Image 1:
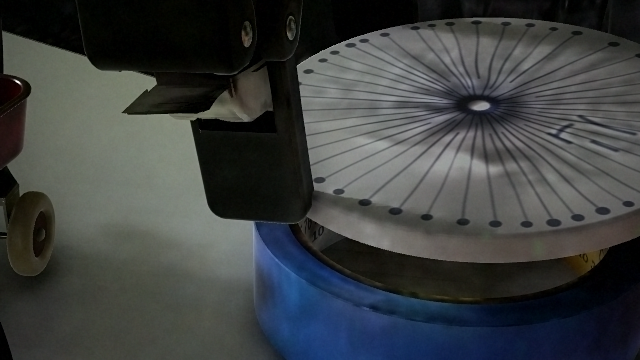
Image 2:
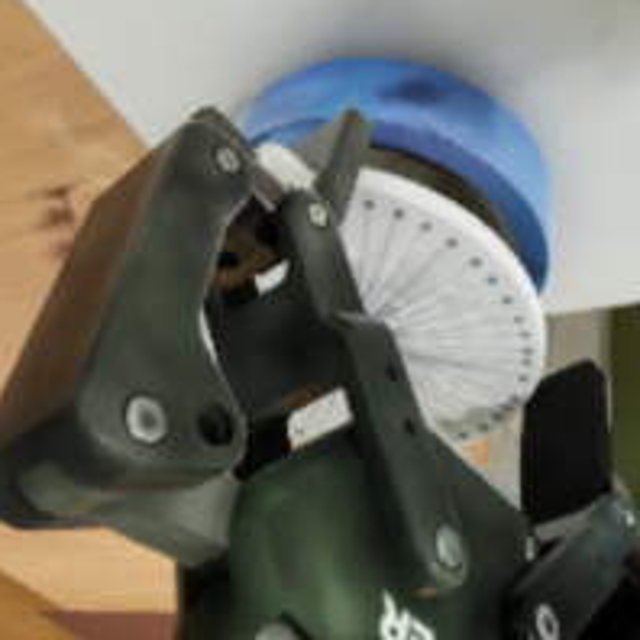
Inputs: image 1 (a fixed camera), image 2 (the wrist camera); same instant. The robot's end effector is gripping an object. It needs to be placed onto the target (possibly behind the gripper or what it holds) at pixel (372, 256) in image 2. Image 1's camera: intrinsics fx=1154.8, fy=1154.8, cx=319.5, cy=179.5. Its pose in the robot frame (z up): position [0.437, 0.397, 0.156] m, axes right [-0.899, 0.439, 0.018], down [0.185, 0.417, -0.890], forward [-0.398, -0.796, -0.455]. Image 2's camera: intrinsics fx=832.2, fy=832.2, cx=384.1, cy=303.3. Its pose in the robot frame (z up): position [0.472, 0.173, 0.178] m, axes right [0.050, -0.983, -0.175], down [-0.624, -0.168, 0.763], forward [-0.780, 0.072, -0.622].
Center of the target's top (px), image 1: [453, 211]
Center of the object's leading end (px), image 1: [483, 136]
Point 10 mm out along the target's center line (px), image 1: [456, 173]
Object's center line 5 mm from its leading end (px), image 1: [483, 117]
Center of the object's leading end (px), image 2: [349, 320]
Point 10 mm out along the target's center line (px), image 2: [365, 283]
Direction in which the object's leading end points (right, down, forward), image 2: [0.20, -0.69, 0.70]
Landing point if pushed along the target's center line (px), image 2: [363, 266]
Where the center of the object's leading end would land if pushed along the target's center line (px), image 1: [476, 211]
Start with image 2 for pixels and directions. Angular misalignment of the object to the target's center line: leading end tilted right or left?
Right
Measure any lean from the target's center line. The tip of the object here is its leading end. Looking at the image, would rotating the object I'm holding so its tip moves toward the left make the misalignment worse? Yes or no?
No
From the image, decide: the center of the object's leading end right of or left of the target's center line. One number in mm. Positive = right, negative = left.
-1.9
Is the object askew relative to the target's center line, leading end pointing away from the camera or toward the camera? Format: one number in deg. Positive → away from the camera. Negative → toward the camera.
+5.6
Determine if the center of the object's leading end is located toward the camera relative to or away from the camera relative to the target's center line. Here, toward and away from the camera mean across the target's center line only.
Away
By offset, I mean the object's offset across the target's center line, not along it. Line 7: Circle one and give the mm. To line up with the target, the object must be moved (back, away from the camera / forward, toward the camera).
Forward, toward the camera, 5.2 mm
